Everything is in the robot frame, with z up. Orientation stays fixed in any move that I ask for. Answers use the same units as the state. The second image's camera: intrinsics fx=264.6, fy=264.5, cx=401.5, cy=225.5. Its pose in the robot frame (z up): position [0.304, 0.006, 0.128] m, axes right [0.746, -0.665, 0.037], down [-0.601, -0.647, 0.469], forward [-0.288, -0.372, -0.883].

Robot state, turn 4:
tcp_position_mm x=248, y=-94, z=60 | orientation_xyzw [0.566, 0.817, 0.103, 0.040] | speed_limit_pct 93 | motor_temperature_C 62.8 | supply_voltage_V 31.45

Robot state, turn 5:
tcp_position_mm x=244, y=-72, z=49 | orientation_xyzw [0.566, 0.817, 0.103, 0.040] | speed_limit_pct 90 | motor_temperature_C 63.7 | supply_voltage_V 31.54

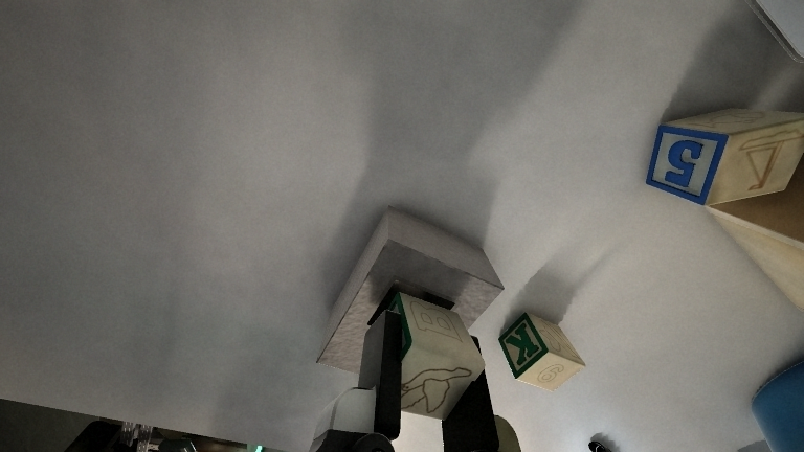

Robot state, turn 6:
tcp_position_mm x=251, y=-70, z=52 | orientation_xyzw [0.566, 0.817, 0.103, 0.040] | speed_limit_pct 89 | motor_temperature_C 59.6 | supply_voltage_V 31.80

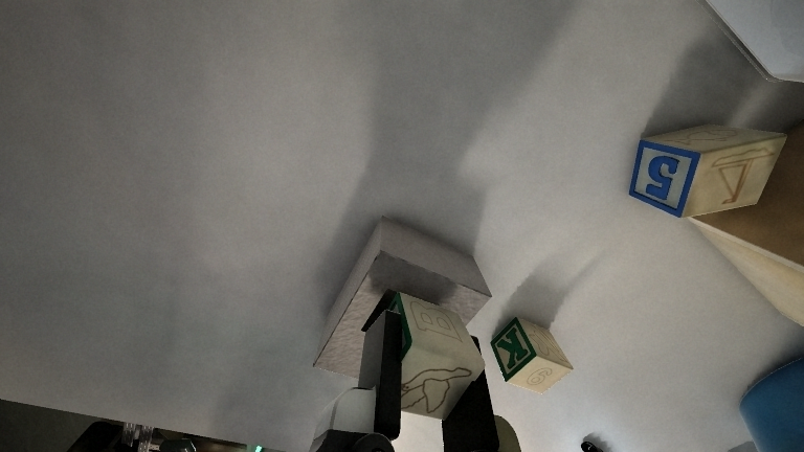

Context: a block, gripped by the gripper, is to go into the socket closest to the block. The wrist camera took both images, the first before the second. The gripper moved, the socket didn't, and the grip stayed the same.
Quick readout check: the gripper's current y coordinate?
-70
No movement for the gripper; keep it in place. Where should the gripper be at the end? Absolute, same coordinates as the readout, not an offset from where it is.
x=251, y=-70, z=52
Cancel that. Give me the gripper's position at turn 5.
x=244, y=-72, z=49
